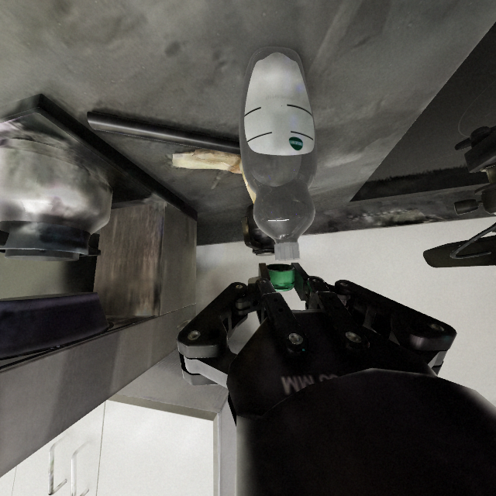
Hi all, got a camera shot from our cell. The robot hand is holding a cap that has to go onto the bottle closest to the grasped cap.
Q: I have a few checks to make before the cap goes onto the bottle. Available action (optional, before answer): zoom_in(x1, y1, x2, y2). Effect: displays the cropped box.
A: zoom_in(240, 210, 340, 310)
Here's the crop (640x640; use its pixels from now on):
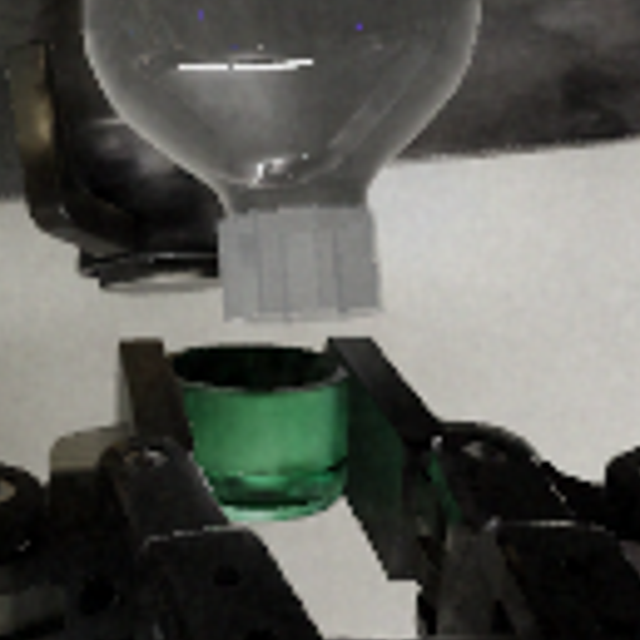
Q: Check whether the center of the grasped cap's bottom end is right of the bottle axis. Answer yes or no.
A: no
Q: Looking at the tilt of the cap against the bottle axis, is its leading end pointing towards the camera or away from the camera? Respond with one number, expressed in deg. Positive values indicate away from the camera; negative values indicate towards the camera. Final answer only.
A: -17
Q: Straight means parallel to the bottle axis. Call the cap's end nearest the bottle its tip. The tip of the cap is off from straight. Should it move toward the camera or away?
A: away
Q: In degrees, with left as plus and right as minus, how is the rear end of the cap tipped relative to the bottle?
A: +4°
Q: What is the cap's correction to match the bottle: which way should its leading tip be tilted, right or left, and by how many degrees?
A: Left, 4 degrees
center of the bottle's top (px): (304, 318)
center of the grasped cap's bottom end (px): (250, 365)
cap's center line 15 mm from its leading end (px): (250, 456)
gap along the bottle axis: 7 mm
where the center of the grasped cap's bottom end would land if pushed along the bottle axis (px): (247, 321)
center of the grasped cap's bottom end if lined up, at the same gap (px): (308, 362)
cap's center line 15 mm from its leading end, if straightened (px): (257, 462)
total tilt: 18°
